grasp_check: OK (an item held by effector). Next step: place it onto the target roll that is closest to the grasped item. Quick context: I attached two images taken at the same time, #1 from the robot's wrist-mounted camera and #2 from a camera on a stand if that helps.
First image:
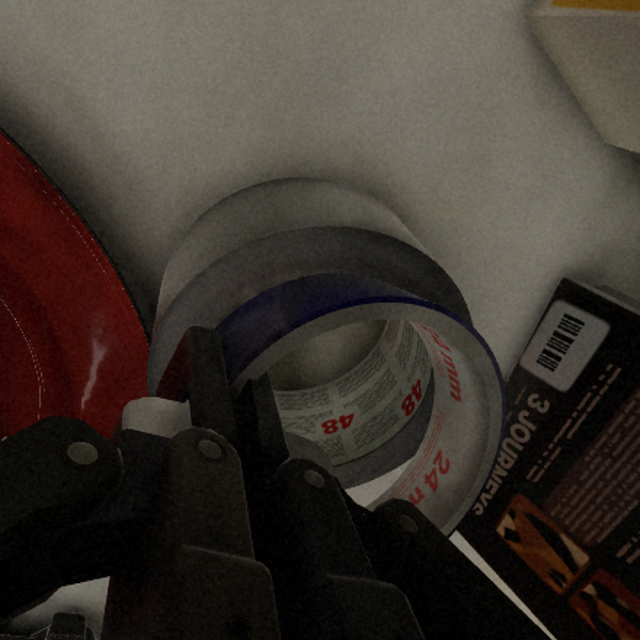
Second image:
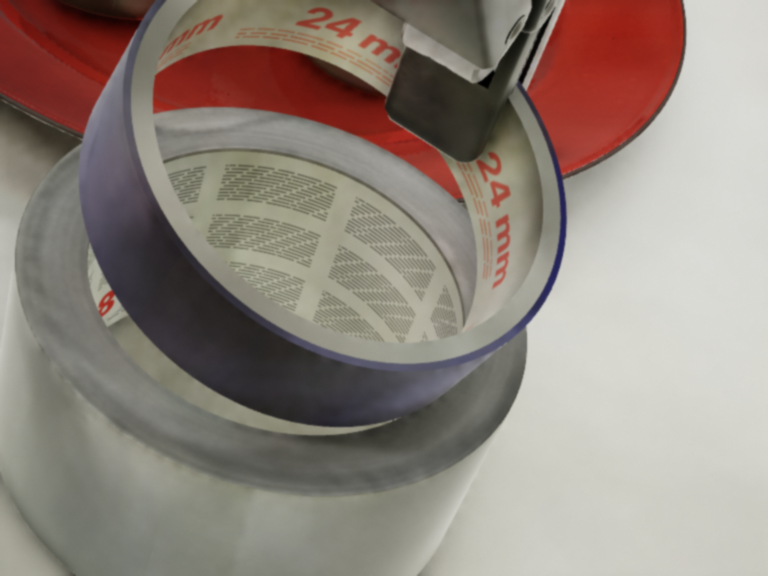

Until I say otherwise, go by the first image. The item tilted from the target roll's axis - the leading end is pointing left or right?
left
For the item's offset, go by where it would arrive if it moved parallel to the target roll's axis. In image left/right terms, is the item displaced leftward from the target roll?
Yes
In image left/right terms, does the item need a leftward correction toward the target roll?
No
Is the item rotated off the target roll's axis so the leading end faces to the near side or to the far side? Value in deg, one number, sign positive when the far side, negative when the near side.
8
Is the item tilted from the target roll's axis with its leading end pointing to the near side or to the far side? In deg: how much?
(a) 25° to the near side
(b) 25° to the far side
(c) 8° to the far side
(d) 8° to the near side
c
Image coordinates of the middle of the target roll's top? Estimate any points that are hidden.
[314, 386]
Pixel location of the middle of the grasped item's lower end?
[320, 423]
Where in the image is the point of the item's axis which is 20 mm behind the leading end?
[351, 458]
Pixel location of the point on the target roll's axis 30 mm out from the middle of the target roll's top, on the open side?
[332, 452]
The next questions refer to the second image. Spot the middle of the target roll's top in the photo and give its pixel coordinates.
[282, 279]
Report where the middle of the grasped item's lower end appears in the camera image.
[301, 214]
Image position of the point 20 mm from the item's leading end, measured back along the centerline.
[347, 160]
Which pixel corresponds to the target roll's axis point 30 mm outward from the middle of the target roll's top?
[320, 168]
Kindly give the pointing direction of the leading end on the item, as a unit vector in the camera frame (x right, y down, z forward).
[-0.45, 0.44, 0.78]
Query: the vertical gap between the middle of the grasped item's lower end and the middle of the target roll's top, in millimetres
17.2 mm
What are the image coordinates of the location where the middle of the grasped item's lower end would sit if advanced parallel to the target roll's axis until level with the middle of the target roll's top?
[280, 276]
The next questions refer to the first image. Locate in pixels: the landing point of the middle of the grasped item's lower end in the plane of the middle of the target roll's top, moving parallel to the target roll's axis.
[311, 387]
